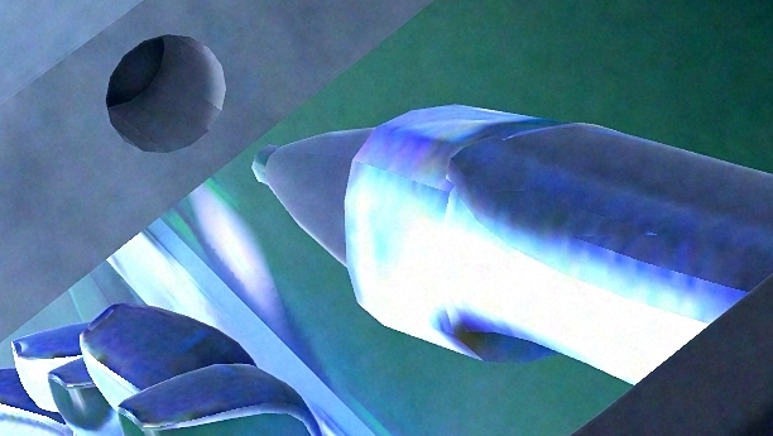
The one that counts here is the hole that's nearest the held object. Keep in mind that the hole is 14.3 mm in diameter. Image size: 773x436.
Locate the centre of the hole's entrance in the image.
(167, 94)
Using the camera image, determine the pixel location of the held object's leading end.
(263, 162)
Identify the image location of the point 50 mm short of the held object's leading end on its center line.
(542, 250)
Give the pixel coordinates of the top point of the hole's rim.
(161, 35)
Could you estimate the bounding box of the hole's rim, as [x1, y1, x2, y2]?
[107, 35, 224, 152]
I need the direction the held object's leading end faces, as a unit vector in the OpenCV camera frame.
[-0.66, -0.12, 0.74]
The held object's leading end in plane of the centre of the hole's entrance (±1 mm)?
no
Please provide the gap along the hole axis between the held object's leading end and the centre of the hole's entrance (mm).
23.7 mm
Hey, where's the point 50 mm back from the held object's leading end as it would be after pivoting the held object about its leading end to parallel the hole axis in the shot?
(497, 329)
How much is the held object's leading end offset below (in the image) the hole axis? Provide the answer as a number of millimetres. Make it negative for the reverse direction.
1.6
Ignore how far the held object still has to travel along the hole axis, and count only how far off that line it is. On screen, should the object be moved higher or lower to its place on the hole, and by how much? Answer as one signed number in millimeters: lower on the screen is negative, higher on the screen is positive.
+1.6 mm
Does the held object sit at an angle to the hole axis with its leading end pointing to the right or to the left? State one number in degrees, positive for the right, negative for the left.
-6
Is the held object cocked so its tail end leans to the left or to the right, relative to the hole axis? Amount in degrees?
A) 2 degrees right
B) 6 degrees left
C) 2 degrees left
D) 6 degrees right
D
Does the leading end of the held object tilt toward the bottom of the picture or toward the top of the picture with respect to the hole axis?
down
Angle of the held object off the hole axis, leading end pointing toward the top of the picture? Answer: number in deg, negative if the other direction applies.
-7
